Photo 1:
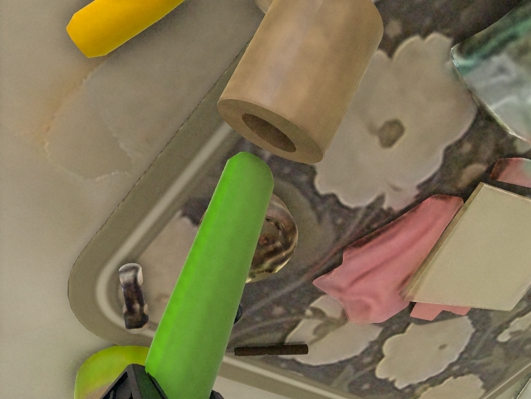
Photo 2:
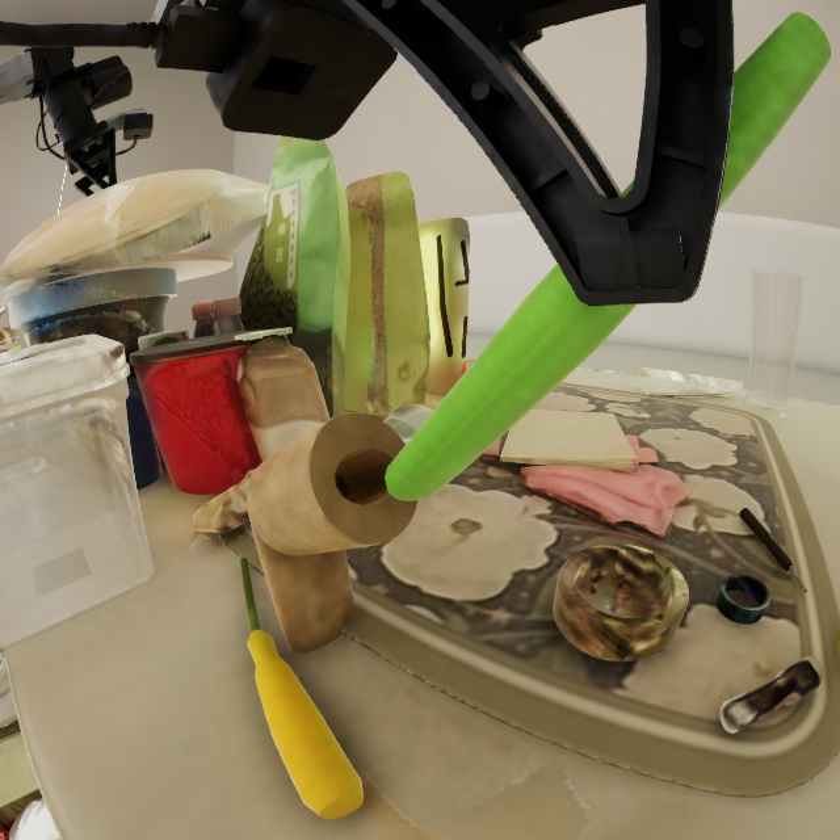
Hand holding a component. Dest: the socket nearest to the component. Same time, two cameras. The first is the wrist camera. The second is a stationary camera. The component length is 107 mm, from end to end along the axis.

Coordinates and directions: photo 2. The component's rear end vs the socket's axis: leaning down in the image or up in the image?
up
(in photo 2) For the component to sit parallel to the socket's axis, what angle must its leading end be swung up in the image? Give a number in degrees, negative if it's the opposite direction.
18.0
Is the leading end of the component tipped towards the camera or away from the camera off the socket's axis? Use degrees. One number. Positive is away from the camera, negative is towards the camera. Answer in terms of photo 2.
4.8
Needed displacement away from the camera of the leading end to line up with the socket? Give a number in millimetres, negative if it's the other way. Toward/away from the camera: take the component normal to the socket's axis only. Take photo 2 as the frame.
-3.6
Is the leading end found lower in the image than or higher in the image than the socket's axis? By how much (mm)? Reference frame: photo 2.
lower, 4.4 mm
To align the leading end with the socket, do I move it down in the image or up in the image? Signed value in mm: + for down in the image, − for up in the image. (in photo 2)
-4.4
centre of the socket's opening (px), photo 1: (269, 133)
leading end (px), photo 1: (254, 165)
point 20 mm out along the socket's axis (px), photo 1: (233, 202)
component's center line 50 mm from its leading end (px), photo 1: (187, 356)
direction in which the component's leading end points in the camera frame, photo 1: [0.28, -0.85, 0.45]
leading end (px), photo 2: (409, 483)
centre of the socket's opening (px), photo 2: (369, 476)
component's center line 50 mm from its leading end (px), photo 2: (573, 312)
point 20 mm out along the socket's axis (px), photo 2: (431, 452)
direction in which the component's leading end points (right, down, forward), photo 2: [-0.49, 0.58, 0.65]
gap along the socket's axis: 7.7 mm
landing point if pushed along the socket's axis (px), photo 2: (386, 490)
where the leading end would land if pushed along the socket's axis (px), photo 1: (267, 140)
